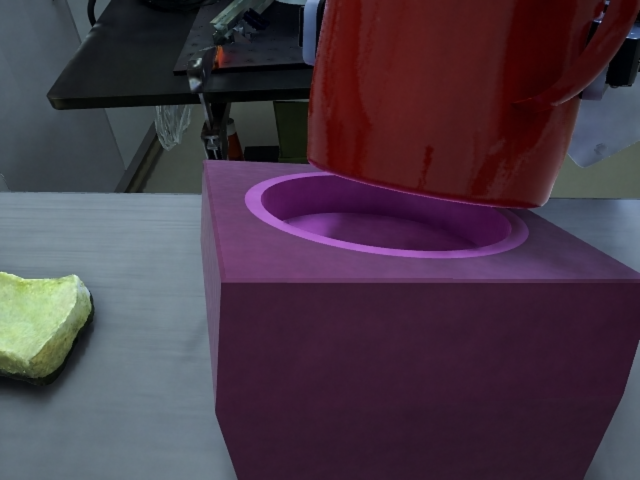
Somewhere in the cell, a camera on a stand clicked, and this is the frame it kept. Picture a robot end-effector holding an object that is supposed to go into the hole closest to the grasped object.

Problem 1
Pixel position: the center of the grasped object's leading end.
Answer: (420,183)

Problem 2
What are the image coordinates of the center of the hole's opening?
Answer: (383,206)

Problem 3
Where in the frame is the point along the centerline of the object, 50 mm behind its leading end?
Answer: (453,24)

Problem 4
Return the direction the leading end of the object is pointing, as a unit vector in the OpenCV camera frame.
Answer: [-0.17, 0.96, 0.22]

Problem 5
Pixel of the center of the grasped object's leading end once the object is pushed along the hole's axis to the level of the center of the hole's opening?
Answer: (416,210)

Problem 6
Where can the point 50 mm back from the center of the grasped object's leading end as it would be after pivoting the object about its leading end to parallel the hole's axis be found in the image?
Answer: (445,21)

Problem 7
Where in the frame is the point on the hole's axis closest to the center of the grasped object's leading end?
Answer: (386,179)

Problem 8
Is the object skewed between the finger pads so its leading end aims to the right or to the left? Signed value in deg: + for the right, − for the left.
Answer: -1

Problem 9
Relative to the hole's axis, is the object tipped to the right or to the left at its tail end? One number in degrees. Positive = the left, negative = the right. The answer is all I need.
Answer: -3

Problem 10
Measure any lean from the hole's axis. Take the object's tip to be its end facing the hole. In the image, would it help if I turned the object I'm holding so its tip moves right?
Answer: Yes

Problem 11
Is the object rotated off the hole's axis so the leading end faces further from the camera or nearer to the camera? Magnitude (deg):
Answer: Nearer, 7°

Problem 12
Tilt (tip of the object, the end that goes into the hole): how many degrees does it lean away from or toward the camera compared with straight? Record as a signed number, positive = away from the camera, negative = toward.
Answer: -7°
